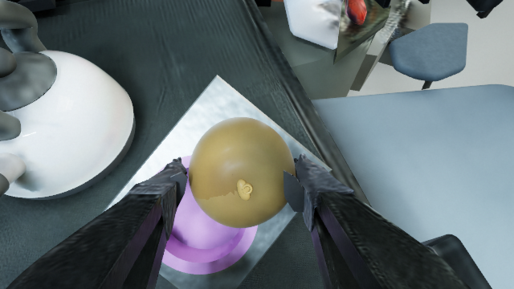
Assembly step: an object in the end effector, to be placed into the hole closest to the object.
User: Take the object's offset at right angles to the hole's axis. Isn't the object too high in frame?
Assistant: Yes
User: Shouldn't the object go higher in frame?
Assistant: No
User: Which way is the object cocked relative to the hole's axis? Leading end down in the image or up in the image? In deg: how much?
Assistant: Up, 12°
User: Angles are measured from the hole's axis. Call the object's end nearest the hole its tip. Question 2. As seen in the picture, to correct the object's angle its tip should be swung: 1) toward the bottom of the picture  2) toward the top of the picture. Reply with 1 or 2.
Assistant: 1
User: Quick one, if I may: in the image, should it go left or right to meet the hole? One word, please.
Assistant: left
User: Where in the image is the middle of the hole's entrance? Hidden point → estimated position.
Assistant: [200, 214]
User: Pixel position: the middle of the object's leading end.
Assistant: [242, 166]
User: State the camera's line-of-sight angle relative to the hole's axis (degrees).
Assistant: 15°
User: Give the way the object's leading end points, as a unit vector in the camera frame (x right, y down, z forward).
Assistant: [-0.07, -0.19, 0.98]
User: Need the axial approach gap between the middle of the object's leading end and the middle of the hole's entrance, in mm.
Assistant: 15 mm
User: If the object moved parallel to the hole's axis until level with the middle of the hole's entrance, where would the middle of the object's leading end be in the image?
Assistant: [242, 164]
